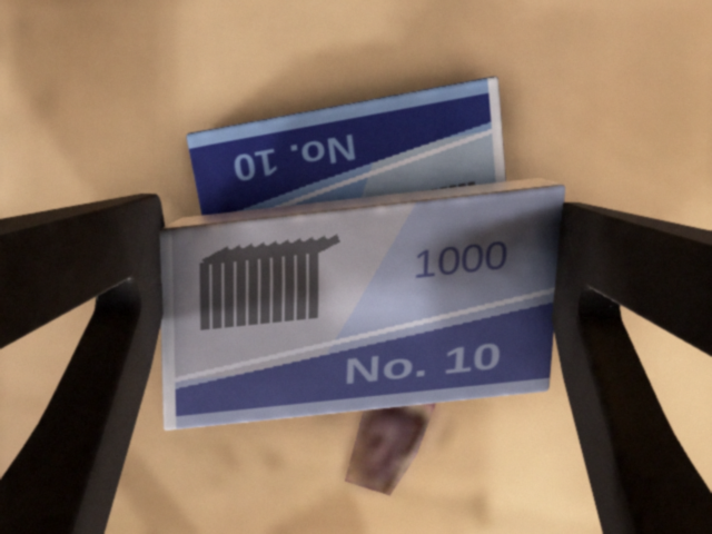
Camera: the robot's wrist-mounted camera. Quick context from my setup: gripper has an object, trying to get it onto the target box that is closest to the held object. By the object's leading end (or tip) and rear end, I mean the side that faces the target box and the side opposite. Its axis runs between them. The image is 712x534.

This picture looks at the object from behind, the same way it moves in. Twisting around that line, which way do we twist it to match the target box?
Counterclockwise.
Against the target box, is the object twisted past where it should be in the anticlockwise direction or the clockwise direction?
clockwise
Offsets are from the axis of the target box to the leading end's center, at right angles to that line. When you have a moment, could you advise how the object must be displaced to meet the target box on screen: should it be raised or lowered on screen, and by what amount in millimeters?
Raised, 14.3 mm
